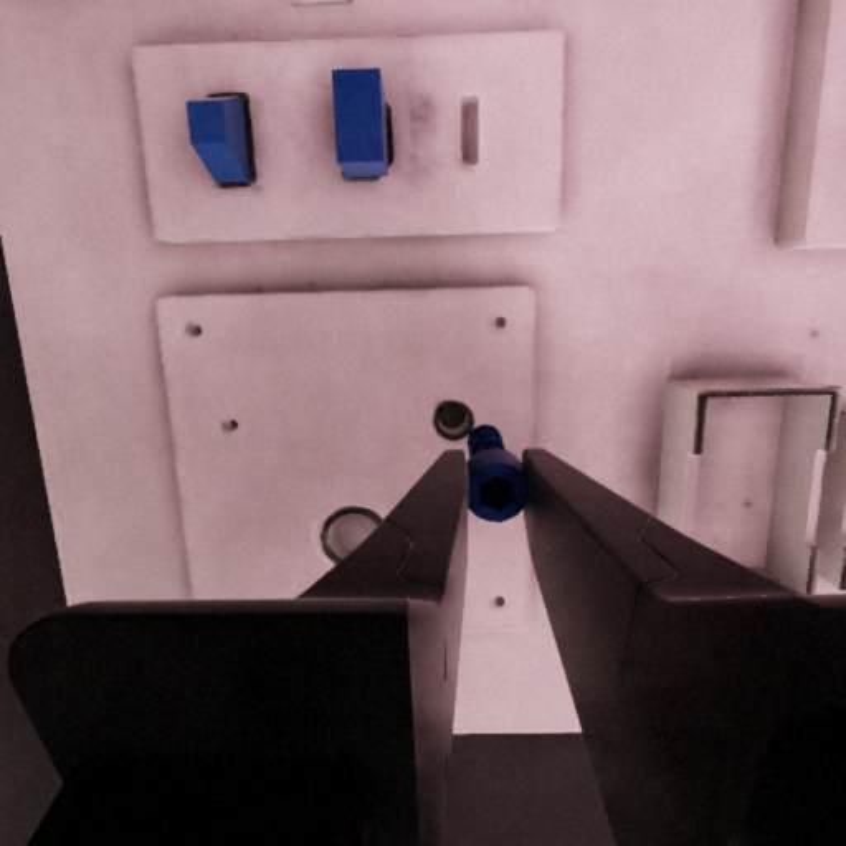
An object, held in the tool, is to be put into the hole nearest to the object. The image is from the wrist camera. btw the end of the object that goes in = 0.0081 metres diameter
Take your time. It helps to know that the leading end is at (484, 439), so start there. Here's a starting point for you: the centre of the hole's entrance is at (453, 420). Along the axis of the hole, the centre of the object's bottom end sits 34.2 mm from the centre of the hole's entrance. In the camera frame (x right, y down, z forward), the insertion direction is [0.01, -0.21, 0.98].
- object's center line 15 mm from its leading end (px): (490, 465)
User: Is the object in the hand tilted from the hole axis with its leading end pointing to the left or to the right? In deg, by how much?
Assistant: 0°
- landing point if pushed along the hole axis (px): (473, 413)
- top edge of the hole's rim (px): (453, 406)
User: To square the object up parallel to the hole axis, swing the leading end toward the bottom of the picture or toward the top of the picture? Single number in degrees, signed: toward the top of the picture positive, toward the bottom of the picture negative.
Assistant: -8
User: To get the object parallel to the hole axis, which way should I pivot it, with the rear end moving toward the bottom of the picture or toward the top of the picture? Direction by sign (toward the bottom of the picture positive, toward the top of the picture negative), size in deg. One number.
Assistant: -8
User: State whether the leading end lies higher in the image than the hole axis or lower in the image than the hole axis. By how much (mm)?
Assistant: 2.4 mm higher
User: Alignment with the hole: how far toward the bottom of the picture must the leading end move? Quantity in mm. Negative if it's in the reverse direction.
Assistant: 2.4
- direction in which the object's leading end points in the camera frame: [0.02, -0.34, 0.94]
